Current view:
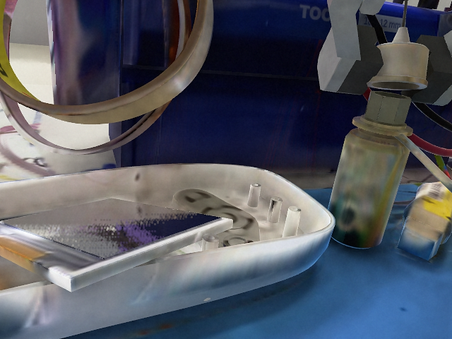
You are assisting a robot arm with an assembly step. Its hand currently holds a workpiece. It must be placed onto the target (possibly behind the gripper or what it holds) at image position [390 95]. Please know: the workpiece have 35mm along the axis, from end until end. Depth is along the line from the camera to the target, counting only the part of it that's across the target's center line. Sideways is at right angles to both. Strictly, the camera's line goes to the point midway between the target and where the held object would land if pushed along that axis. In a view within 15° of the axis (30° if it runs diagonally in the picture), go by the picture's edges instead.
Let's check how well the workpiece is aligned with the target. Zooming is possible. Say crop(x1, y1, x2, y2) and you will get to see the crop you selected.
crop(302, 0, 452, 150)
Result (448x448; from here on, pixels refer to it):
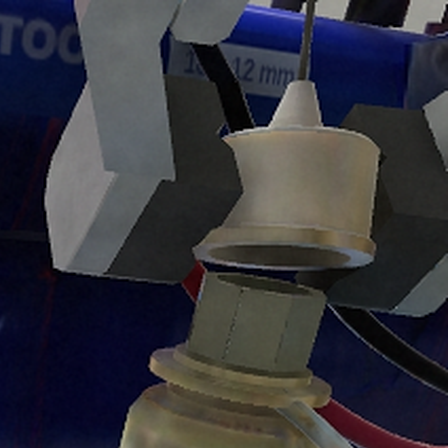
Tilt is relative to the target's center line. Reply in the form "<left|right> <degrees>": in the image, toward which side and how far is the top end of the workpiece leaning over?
left 7
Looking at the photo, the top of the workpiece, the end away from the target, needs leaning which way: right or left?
right
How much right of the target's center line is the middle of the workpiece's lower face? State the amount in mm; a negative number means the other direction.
0.5
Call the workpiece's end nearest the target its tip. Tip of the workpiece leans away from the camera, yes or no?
No
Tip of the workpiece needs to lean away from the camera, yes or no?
Yes
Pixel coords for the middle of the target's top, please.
[263, 284]
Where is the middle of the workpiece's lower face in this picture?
[277, 256]
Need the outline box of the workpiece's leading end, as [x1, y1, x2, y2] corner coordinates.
[186, 240, 373, 270]
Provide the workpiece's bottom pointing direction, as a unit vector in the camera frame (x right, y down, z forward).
[-0.10, 0.99, 0.09]
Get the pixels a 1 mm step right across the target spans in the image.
9.4
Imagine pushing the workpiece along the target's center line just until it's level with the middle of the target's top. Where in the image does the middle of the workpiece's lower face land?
[269, 282]
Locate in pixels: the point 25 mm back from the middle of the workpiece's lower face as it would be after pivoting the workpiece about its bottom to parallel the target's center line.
[344, 19]
